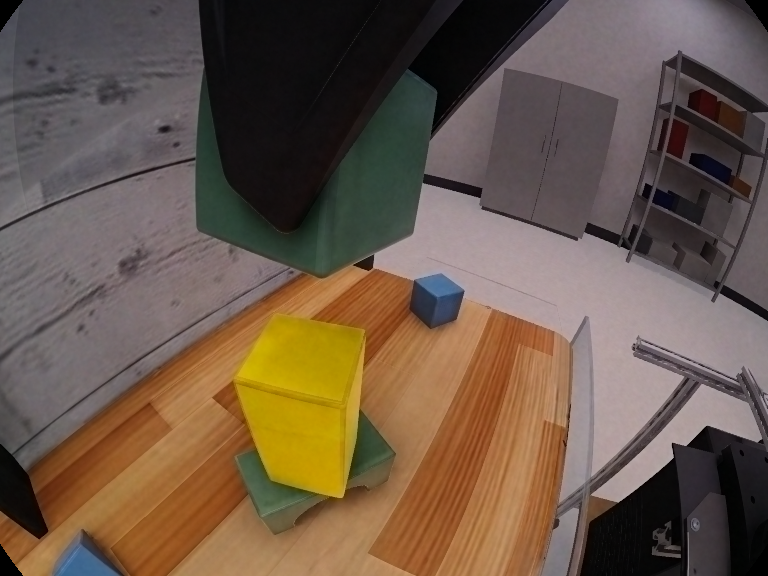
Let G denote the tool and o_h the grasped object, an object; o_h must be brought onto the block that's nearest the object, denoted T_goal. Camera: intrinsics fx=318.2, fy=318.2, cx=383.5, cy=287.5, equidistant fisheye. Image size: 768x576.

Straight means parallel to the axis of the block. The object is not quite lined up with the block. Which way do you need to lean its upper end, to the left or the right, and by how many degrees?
To the left, 4°

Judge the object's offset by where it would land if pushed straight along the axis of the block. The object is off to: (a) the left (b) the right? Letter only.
b

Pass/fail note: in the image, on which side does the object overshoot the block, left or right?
Right

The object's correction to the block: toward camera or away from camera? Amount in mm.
Away from camera, 7.4 mm.

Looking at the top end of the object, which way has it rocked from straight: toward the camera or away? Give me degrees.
Away from the camera, 6°

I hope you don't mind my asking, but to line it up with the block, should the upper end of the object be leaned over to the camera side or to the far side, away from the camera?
Camera side
